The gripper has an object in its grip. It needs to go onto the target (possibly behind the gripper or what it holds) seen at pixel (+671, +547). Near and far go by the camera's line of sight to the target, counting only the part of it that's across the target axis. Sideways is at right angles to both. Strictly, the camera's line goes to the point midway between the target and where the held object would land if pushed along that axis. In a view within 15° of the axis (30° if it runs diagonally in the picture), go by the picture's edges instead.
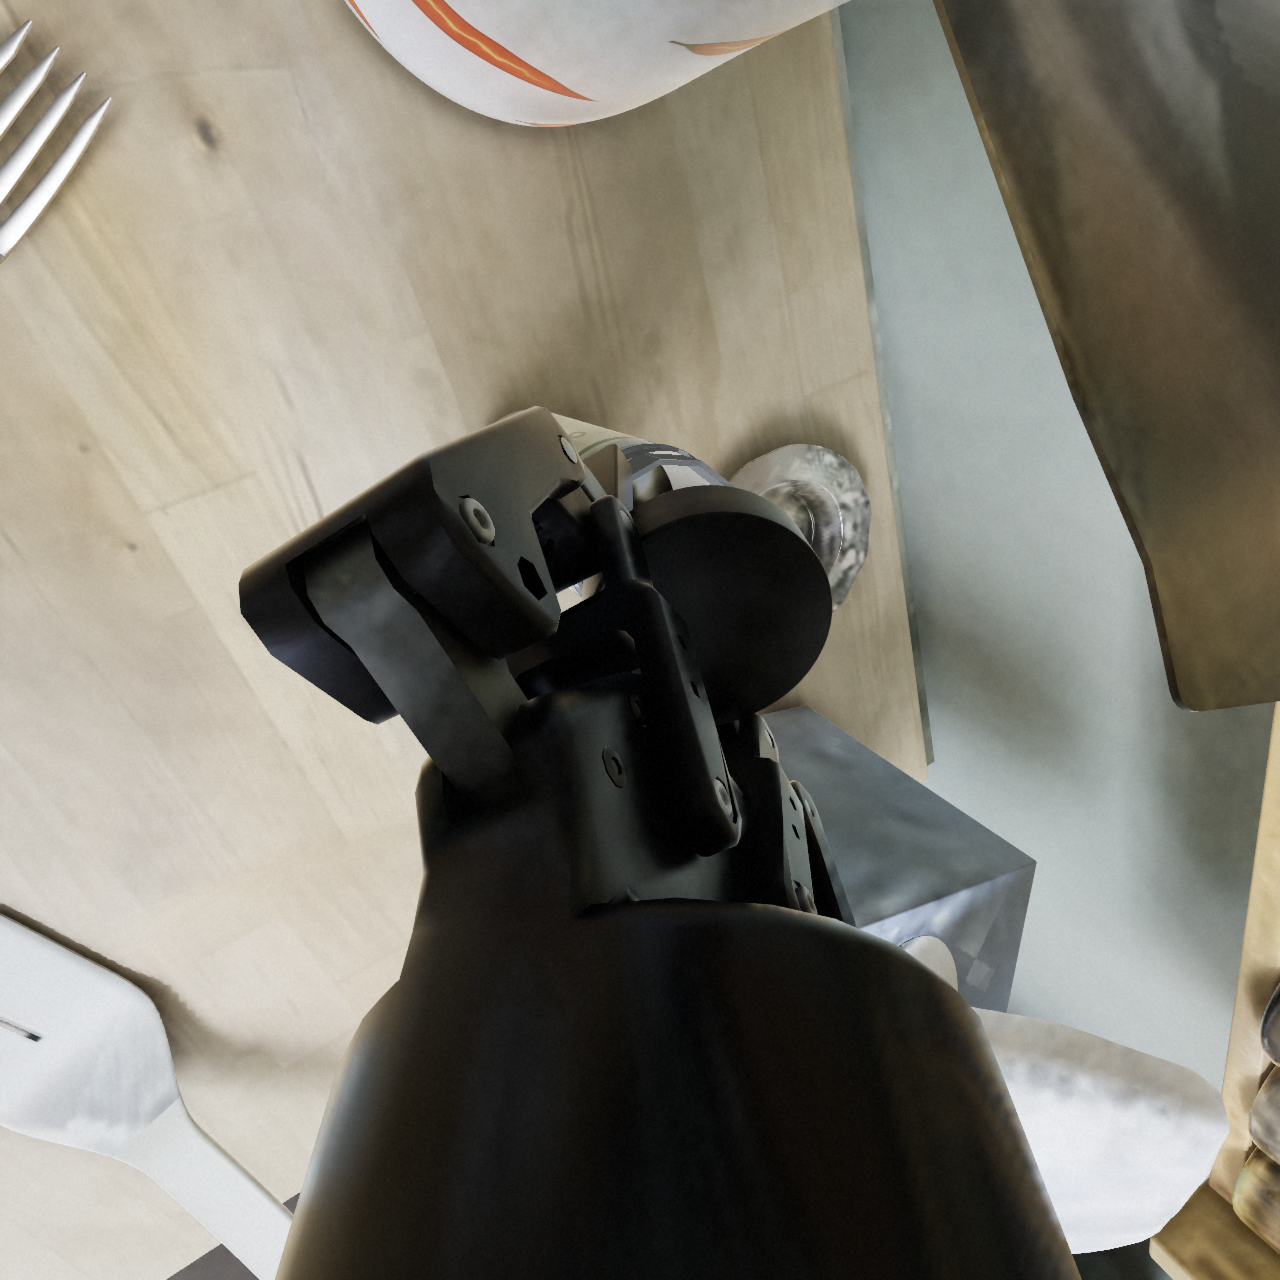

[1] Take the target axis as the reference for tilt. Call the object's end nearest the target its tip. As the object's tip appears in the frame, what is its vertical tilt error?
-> Tip tilted up

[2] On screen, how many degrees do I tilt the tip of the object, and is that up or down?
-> 19.4°, down

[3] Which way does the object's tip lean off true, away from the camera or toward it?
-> Away

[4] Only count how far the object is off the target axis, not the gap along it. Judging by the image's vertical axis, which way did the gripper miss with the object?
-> Down

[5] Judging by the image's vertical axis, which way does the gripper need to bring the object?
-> Up

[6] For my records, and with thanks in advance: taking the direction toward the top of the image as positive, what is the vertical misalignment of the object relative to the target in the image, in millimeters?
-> -6.7 mm

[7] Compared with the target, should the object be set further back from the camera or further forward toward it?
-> Further back
